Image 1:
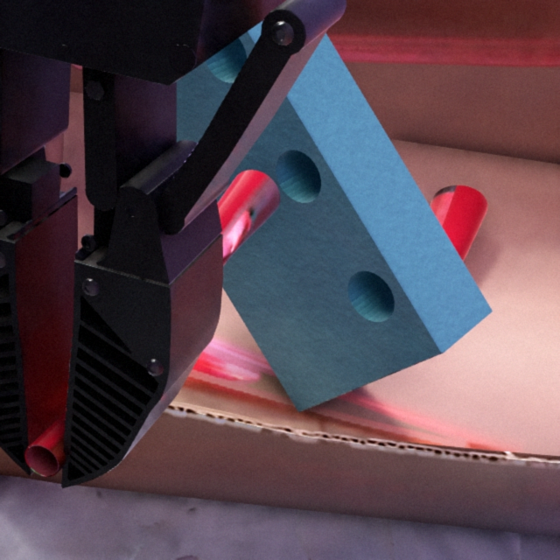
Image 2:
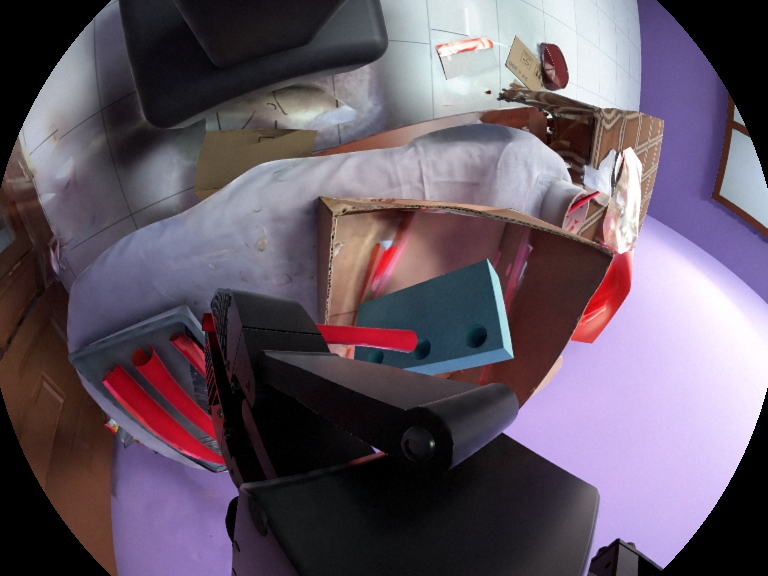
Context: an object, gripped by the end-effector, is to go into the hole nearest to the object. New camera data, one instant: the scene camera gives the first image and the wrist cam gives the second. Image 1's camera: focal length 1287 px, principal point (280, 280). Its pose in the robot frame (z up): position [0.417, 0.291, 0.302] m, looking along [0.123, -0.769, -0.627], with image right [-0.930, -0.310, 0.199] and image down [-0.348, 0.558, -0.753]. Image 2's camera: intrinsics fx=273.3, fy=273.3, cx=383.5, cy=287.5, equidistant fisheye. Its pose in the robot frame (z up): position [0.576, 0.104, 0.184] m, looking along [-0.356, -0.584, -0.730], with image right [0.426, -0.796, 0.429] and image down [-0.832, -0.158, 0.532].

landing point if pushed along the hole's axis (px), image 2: (422, 348)
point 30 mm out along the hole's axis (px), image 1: (239, 210)
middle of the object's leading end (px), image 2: (409, 341)
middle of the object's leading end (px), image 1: (256, 193)
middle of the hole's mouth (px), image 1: (298, 176)
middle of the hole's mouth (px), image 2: (420, 348)
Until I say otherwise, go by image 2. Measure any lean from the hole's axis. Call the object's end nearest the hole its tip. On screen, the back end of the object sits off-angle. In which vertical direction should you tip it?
Up
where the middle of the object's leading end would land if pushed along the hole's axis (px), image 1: (295, 170)
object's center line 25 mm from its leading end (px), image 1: (226, 232)
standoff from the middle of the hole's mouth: 20 mm
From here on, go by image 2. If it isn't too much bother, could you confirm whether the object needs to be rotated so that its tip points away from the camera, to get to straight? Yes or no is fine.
Yes
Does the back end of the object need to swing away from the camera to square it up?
No
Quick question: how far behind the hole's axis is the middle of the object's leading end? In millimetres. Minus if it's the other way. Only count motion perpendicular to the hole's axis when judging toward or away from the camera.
-2
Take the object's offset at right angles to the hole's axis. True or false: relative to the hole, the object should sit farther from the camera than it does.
True
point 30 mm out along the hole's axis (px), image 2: (399, 337)
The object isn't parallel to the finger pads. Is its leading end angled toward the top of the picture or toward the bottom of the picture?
up
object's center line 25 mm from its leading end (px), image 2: (382, 339)
